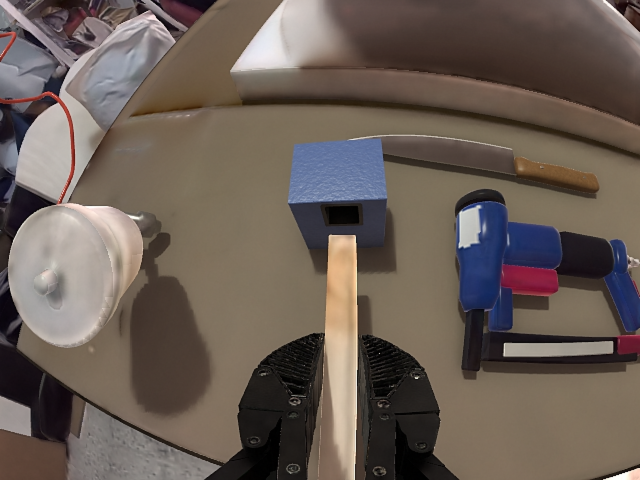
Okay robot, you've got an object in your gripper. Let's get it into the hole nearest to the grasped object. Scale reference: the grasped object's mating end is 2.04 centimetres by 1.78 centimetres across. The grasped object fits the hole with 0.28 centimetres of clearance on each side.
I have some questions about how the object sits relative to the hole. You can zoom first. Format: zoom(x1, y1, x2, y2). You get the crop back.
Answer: zoom(270, 170, 460, 360)
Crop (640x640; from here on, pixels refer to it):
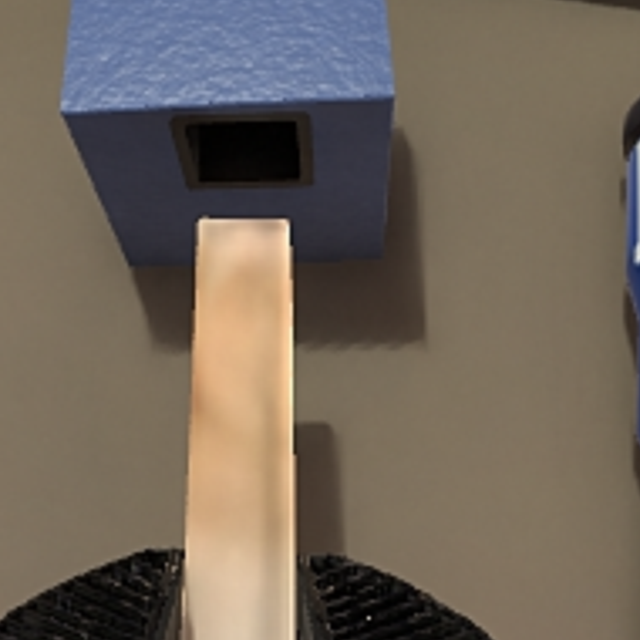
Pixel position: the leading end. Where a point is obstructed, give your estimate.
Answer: x=245, y=244
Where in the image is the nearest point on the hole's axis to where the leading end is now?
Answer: x=244, y=256
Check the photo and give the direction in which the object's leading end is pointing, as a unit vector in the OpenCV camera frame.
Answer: [0.05, -0.83, 0.56]
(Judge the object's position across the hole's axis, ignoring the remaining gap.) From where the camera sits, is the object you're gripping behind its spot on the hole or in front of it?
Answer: In front
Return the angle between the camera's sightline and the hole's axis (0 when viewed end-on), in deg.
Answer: 60°
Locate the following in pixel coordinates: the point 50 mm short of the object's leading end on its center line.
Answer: x=240, y=481
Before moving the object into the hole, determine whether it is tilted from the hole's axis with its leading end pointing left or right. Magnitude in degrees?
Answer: right, 1°
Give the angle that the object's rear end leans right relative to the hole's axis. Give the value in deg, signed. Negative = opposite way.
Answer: -1
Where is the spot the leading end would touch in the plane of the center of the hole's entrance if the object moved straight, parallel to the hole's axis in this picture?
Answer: x=245, y=138
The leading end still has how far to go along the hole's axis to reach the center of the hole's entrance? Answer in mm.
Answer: 25 mm
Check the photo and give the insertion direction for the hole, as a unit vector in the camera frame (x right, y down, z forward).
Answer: [0.03, -0.90, 0.44]
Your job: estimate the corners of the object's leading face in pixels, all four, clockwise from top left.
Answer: x=198, y=216, x=289, y=215, x=289, y=270, x=204, y=270
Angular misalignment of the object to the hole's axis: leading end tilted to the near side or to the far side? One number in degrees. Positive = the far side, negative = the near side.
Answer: 8
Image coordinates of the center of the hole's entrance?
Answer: x=245, y=153
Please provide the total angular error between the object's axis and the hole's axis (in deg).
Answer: 8°
